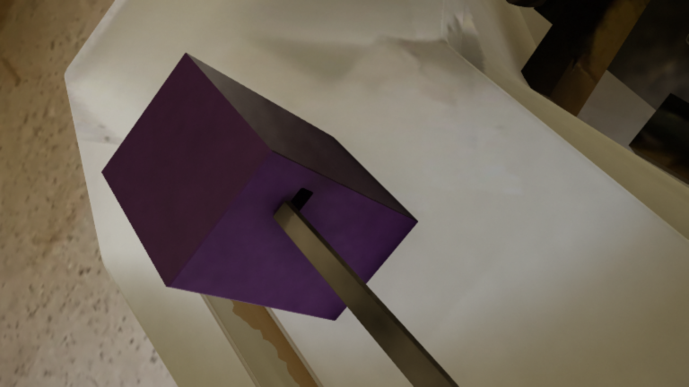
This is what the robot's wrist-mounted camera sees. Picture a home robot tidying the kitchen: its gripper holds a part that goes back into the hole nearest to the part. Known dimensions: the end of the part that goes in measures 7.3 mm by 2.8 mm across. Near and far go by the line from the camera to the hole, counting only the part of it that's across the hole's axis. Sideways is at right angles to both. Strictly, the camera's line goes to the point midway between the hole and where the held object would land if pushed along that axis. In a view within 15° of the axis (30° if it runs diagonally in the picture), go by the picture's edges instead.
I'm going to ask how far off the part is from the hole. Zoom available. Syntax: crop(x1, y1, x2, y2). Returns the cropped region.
crop(220, 160, 350, 290)
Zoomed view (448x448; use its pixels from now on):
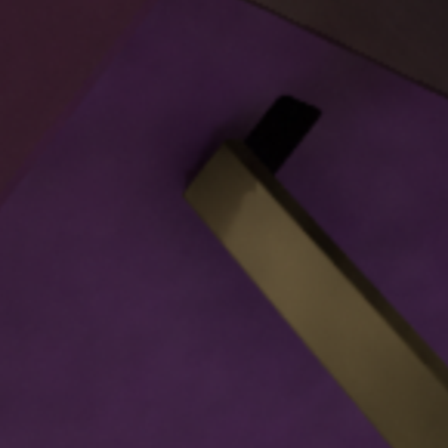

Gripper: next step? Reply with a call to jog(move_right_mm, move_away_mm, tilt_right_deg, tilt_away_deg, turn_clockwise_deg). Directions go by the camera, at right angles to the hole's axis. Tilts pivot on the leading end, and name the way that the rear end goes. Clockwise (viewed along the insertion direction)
jog(4.1, 3.6, -1, -16, 7)

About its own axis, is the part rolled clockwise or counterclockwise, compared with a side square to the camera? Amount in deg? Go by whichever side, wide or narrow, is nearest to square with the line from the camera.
counterclockwise, 26 deg

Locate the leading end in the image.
(211, 167)

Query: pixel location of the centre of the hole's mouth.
(265, 150)

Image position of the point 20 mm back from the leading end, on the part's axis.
(372, 353)

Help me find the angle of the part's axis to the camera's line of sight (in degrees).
67 deg

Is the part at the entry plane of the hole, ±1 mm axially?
yes

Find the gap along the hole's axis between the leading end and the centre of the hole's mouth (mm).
0.8 mm

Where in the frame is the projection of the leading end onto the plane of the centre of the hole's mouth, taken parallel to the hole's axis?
(206, 161)
